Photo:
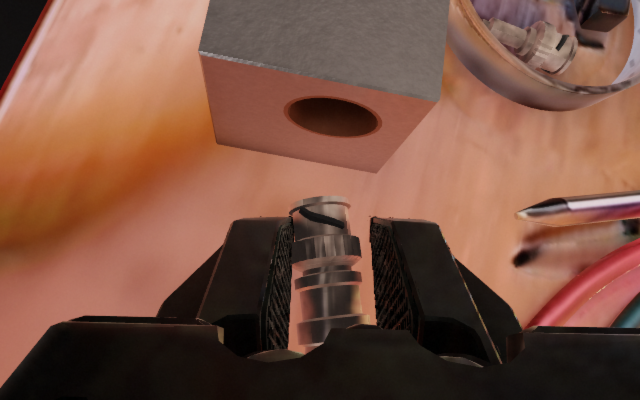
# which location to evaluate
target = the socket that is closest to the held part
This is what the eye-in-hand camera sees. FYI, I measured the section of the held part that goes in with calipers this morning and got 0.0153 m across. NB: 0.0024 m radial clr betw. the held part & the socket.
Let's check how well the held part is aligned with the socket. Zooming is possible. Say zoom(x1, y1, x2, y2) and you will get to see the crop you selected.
zoom(160, 40, 520, 400)
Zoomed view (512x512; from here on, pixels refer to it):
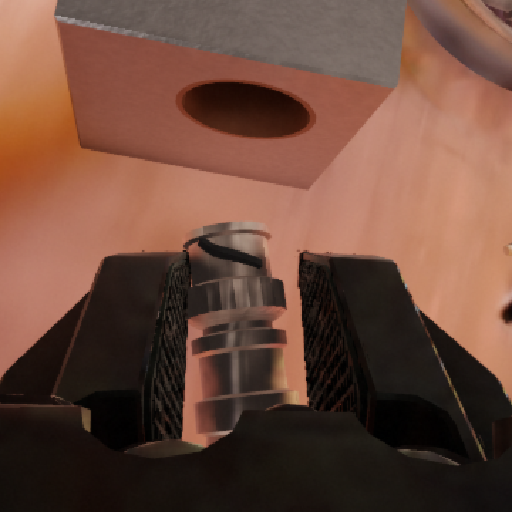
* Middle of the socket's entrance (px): [245, 112]
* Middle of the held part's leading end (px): [226, 234]
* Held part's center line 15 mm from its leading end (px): [238, 335]
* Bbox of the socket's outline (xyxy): [181, 82, 309, 137]
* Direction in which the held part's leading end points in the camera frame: [-0.11, -0.96, 0.26]
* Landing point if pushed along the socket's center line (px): [245, 110]
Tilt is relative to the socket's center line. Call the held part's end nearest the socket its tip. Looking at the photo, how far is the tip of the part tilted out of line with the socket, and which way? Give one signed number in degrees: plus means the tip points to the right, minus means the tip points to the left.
-15°
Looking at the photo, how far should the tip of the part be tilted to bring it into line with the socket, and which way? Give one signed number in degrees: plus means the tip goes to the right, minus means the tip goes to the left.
15°
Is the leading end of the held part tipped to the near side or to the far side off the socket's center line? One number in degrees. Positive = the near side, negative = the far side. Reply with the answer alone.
-1
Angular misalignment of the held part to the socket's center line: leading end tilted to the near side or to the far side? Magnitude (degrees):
1° to the far side
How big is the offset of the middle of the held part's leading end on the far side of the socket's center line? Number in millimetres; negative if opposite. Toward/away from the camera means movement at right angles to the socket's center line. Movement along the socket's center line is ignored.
-0.7
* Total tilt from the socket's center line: 15°
